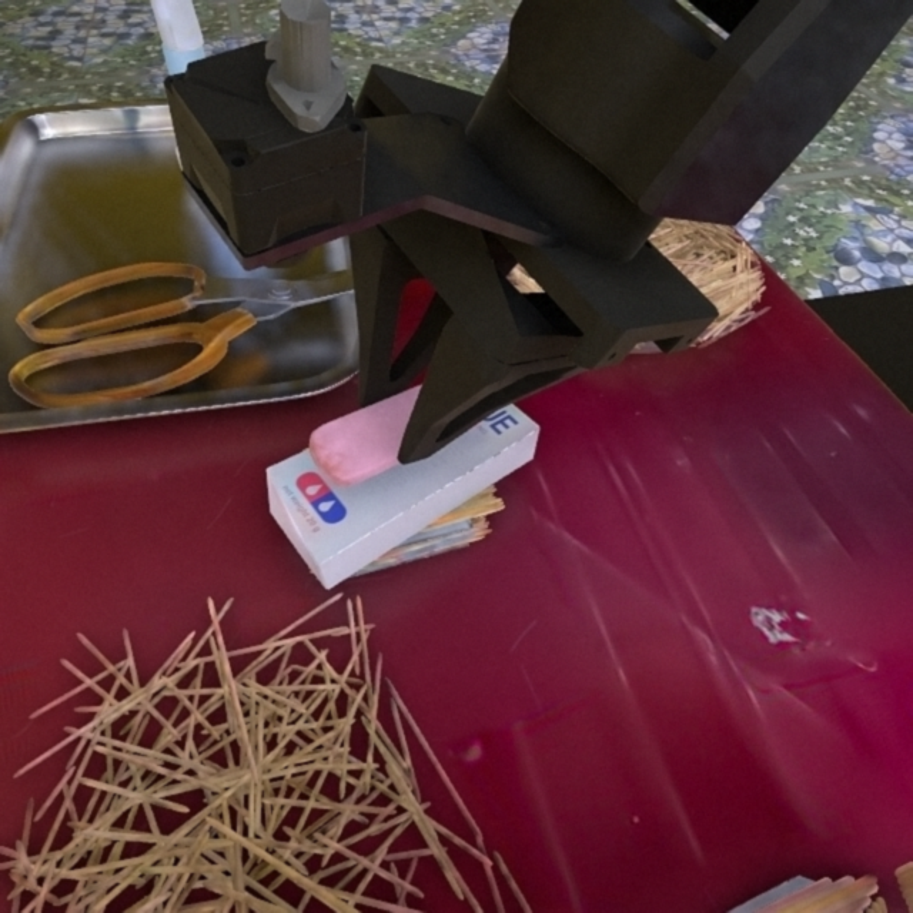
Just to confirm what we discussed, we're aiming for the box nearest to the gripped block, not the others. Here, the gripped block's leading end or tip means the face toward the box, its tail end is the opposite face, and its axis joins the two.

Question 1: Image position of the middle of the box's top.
(401, 451)
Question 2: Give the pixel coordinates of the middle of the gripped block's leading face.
(395, 433)
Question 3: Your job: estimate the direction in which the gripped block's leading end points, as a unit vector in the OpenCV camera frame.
[-0.28, 0.53, 0.80]
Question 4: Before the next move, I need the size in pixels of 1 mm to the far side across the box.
2.0
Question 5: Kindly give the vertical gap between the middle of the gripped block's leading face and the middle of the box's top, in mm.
9.6 mm
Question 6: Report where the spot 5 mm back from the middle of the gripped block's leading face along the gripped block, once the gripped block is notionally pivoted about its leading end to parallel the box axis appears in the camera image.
(394, 424)
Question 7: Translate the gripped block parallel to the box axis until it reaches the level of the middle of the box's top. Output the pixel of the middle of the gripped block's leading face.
(396, 450)
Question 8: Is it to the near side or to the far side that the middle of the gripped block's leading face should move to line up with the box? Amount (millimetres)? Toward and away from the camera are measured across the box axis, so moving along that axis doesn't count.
near side, 0.6 mm
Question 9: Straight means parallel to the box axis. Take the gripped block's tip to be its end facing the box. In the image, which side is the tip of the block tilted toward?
Left
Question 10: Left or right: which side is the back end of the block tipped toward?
Right
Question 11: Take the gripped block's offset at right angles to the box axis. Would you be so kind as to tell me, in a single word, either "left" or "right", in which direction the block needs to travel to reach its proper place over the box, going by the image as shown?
right
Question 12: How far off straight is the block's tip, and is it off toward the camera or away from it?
7.4°, away from the camera
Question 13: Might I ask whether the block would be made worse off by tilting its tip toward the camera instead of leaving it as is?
No
